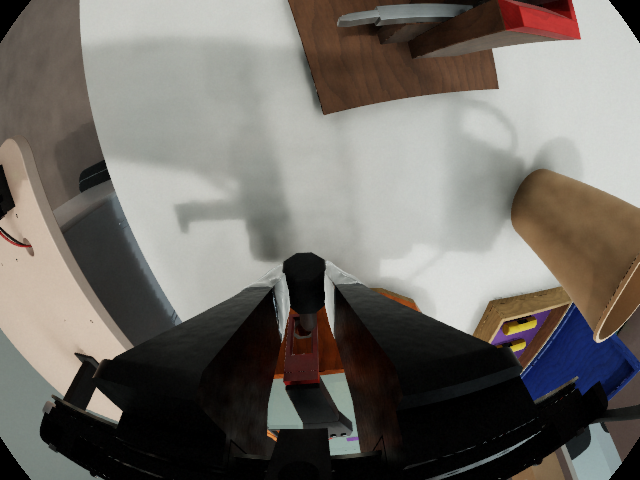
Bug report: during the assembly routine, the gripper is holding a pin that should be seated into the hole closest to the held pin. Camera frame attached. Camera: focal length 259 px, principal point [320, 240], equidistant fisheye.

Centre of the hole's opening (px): [302, 334]
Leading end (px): [309, 327]
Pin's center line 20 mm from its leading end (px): [307, 302]
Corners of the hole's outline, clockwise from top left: [293, 318], [311, 316], [311, 352], [291, 354]
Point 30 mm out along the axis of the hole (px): [286, 292]
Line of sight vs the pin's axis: 34.7°
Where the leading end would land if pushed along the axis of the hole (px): [311, 332]
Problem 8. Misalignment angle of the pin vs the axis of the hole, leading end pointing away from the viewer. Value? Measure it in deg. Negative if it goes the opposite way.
8.7
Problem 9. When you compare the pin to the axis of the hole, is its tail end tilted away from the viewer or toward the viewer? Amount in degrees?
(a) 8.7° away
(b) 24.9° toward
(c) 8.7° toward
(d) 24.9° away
c
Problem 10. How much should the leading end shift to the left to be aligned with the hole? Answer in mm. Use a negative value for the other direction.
4.7
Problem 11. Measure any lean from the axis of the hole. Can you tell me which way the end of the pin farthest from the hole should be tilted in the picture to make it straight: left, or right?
Left
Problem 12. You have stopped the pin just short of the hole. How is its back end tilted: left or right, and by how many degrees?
Right, 7.3°
